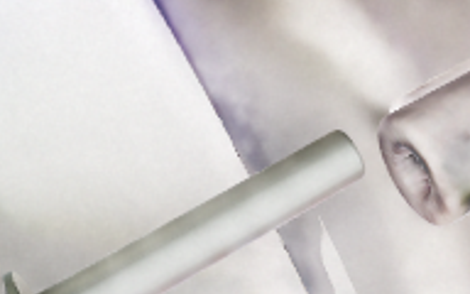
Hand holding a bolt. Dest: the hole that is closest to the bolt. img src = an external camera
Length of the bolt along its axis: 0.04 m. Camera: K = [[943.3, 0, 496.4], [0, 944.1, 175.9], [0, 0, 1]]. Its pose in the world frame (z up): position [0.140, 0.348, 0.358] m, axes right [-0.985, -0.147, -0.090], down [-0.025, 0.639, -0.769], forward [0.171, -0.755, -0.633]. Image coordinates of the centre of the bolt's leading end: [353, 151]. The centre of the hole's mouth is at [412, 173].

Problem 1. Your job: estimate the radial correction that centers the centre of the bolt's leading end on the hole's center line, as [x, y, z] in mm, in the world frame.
[0.8, -0.7, -7.8]

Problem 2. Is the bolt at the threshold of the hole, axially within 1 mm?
No

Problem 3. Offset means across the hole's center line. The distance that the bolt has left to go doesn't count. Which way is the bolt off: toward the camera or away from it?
Toward the camera, 5.9 mm.
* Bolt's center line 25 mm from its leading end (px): [135, 274]

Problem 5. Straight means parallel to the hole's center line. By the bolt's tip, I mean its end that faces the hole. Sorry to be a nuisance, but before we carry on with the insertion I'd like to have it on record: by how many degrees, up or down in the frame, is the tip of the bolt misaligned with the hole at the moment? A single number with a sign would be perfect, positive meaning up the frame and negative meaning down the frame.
+1.9°

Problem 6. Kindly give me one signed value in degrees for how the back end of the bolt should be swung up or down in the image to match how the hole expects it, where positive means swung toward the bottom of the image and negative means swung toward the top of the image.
-1.9°
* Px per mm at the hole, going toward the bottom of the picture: 8.6
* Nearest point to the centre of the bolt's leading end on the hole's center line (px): [361, 201]

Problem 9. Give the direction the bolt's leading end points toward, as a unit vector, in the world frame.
[-0.72, -0.69, 0.09]
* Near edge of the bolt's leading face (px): [359, 147]

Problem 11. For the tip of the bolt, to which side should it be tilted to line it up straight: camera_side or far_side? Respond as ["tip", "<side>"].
["tip", "far_side"]
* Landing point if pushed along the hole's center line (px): [407, 123]
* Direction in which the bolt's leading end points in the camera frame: [0.80, -0.49, 0.35]
